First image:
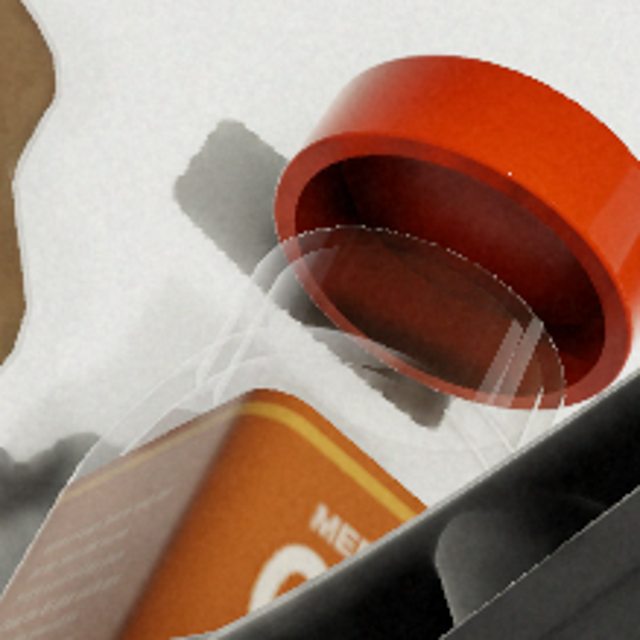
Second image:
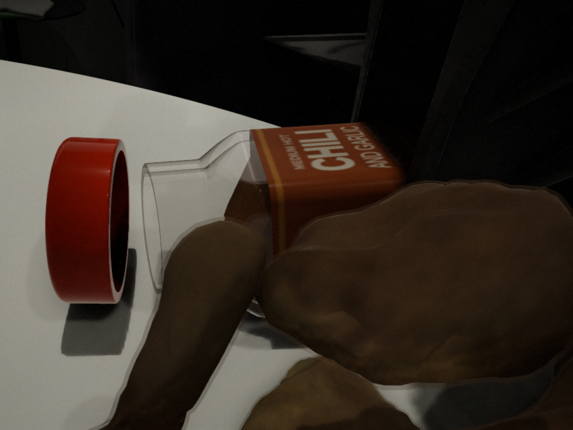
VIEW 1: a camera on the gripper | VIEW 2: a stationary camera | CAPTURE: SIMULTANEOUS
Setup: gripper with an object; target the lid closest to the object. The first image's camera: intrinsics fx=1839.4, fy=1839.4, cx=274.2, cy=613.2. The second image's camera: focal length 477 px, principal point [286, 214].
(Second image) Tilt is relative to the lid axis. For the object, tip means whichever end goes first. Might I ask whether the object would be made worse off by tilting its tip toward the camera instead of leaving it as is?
No

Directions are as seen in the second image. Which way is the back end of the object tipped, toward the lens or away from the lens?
Toward the lens

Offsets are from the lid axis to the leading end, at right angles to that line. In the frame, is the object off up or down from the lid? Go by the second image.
down

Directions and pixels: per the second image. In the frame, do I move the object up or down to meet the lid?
up

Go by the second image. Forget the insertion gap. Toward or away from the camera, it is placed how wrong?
Too far away from the camera

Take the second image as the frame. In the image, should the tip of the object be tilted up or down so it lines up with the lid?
up
